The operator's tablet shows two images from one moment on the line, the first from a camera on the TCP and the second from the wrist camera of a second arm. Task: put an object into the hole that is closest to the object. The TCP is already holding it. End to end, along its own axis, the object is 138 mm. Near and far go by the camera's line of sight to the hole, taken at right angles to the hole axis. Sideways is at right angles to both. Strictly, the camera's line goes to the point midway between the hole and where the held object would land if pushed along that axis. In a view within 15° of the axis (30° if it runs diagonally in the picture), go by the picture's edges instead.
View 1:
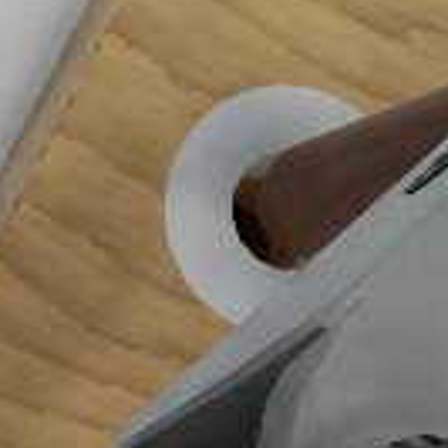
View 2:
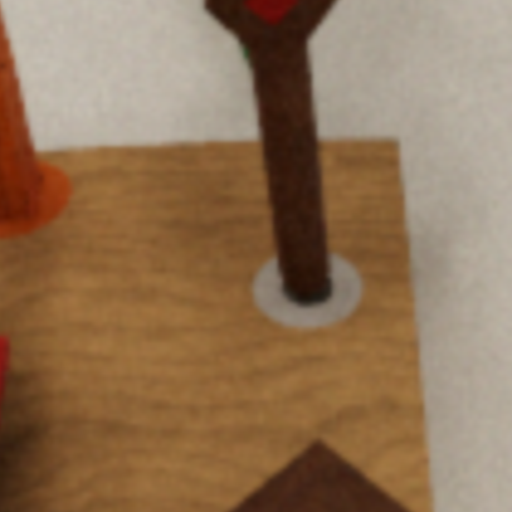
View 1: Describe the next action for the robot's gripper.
Swing the object's rear end 5° up in the image, pivoting on its leading end. Then guide it straight in.
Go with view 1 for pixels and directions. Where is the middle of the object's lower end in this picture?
(301, 205)
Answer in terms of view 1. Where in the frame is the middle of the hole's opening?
(290, 209)
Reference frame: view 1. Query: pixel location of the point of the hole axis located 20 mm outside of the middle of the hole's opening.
(366, 166)
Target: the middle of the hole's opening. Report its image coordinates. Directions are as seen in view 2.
(307, 287)
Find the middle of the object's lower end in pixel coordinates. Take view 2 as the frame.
(306, 282)
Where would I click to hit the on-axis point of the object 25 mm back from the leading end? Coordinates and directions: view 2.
(295, 194)
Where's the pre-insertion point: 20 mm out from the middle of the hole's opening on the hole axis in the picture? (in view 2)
(307, 220)
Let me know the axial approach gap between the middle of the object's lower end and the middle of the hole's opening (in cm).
0.18 cm
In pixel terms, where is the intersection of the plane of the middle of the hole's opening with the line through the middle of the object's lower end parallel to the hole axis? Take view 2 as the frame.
(306, 288)
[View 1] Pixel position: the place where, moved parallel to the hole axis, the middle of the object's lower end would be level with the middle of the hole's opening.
(295, 209)
